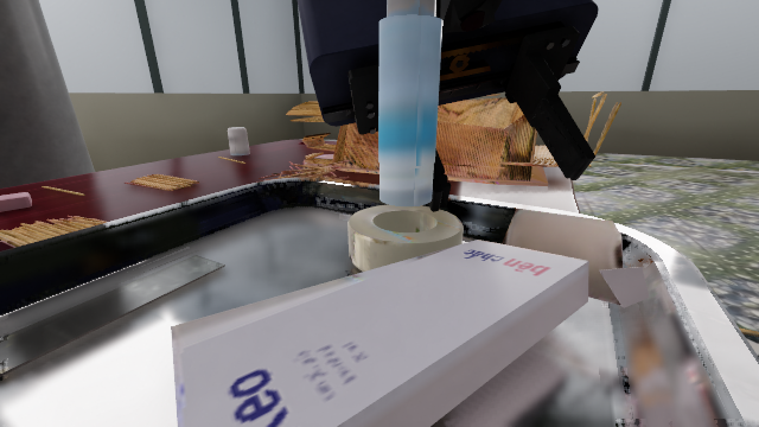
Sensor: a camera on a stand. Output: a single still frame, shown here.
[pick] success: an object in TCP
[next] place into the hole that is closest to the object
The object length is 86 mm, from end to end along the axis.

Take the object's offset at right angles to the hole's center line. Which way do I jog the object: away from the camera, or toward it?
away
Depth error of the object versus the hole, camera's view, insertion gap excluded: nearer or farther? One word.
nearer
